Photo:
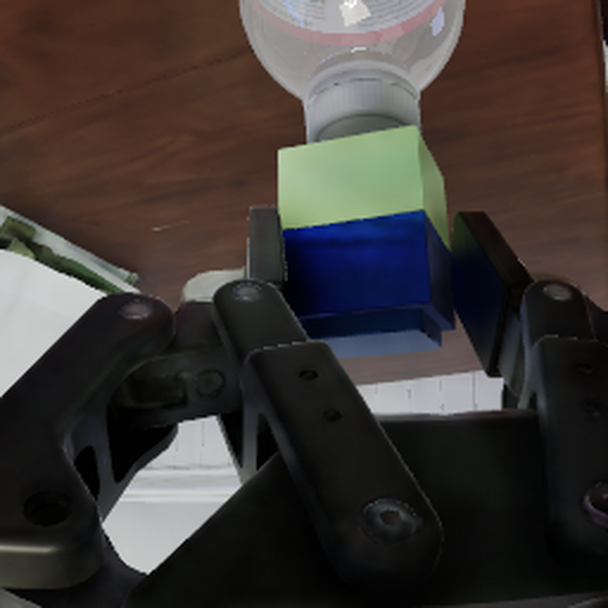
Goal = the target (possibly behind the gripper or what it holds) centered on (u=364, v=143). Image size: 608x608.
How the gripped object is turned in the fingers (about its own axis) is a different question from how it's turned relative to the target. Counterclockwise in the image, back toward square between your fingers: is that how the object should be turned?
No

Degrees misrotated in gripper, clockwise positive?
-26°

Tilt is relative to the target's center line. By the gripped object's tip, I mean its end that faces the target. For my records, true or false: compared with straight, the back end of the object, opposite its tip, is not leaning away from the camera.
False
